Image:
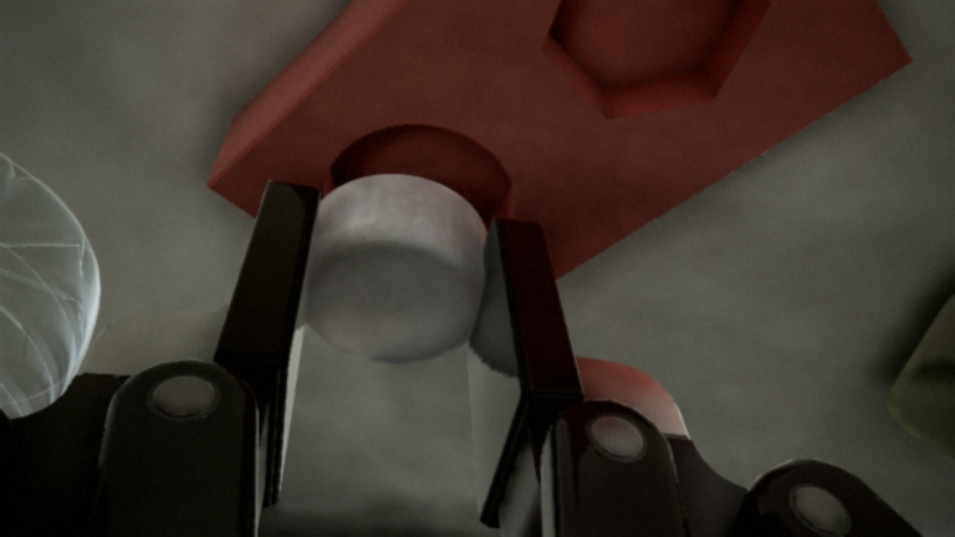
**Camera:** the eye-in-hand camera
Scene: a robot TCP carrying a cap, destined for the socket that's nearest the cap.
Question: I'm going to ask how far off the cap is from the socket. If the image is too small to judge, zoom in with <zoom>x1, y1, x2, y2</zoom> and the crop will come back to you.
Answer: <zoom>170, 0, 570, 400</zoom>
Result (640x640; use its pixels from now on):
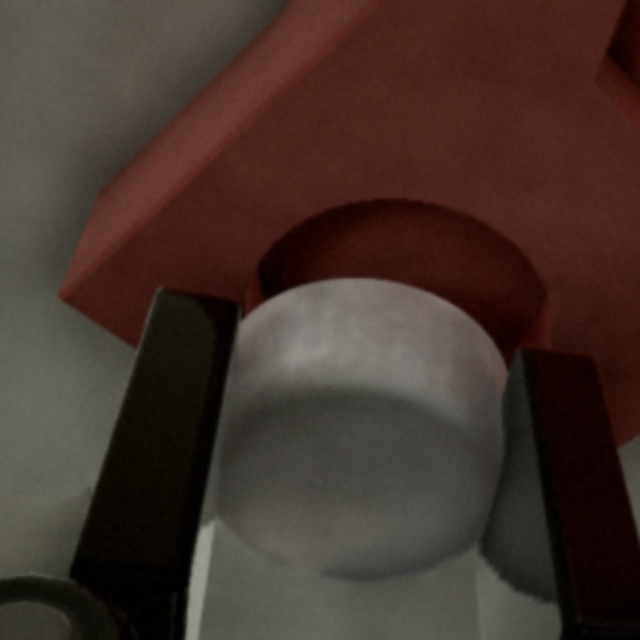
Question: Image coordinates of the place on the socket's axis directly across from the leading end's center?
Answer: (395, 362)
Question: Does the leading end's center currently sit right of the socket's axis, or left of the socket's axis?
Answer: left
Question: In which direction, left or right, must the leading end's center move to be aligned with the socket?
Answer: right
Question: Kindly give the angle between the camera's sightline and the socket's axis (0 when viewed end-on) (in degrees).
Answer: 40°
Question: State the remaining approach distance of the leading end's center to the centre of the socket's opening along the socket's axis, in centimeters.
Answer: 0.52 cm
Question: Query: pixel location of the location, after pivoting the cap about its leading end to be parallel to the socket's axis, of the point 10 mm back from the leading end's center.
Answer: (356, 469)
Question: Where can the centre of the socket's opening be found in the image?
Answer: (398, 326)
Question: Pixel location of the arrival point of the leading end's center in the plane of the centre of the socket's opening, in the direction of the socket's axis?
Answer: (369, 356)
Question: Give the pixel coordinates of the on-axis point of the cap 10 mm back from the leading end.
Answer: (356, 469)
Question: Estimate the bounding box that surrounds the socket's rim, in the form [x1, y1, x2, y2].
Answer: [245, 199, 550, 434]
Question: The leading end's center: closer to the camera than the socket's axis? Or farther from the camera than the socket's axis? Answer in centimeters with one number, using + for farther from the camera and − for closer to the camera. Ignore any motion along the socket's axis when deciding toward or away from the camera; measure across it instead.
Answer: 0.43
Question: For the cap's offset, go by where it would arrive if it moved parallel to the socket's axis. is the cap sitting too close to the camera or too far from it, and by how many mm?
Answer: too far from the camera, 4.3 mm
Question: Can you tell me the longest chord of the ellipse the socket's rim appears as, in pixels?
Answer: 306 px
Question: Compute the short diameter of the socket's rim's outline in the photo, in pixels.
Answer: 233 px
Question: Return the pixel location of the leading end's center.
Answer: (365, 393)
